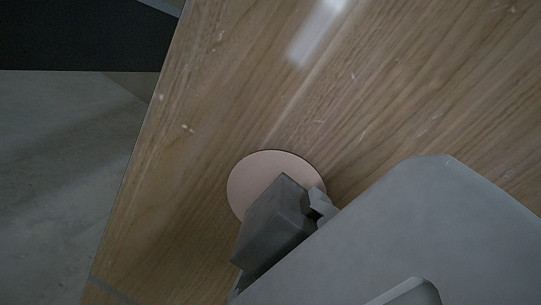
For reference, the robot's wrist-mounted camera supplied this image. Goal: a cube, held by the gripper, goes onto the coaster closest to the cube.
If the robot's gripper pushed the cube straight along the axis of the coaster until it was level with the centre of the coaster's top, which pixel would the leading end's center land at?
[289, 199]
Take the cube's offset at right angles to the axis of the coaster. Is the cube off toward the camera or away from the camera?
toward the camera
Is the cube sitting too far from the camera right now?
No
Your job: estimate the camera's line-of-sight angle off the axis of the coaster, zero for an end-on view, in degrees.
35 deg
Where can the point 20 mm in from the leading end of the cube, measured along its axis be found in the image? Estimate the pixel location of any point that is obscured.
[287, 225]
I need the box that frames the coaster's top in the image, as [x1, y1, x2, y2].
[226, 150, 327, 238]
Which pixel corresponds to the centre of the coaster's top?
[274, 198]
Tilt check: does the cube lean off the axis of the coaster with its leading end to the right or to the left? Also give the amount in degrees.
Left, 5 deg
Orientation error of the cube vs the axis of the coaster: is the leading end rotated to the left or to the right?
Left
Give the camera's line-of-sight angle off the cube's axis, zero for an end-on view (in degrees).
37 deg
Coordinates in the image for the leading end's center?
[287, 209]
